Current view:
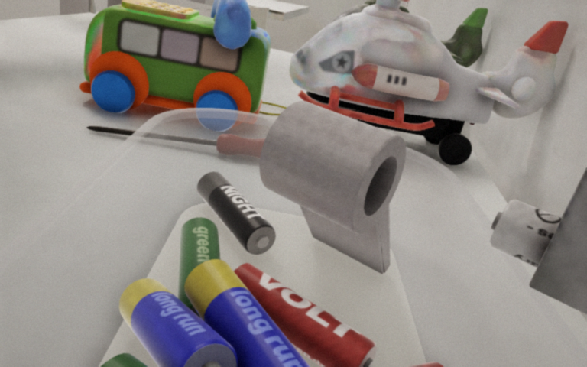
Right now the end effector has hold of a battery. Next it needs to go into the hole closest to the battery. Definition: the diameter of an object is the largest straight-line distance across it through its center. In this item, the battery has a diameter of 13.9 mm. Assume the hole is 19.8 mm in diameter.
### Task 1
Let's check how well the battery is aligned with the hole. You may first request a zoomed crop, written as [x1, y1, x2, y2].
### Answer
[267, 10, 587, 330]
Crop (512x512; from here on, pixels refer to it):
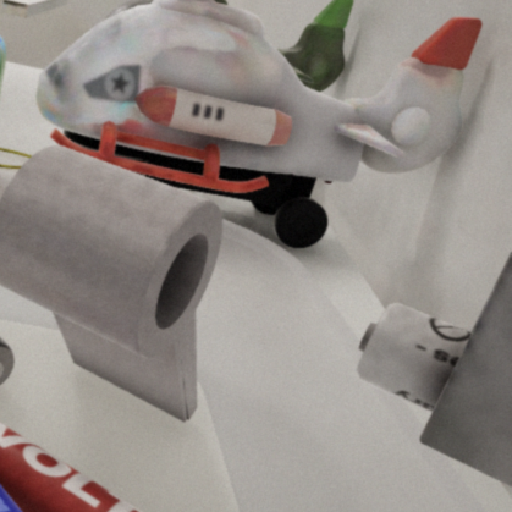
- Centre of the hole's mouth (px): (182, 282)
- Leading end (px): (365, 335)
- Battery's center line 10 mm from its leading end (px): (428, 363)
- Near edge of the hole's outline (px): (165, 275)
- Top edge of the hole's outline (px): (203, 234)
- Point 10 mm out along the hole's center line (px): (230, 302)
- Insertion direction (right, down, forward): [-0.79, -0.38, 0.47]
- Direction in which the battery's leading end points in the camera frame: [-0.79, -0.39, 0.47]
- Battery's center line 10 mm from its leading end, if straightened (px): (428, 362)
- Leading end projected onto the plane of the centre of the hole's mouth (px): (183, 259)
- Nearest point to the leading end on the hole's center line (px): (357, 358)
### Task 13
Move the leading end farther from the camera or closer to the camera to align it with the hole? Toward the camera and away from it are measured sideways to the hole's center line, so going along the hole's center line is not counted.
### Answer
Farther
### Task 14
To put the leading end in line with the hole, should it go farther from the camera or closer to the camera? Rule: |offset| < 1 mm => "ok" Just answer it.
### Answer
Farther
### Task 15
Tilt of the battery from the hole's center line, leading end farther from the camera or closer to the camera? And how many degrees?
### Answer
0.0°
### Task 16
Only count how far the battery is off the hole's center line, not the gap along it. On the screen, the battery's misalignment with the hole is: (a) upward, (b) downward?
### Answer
(a) upward
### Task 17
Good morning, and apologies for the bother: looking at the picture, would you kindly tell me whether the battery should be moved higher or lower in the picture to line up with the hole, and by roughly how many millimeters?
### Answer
Lower, by 4 mm
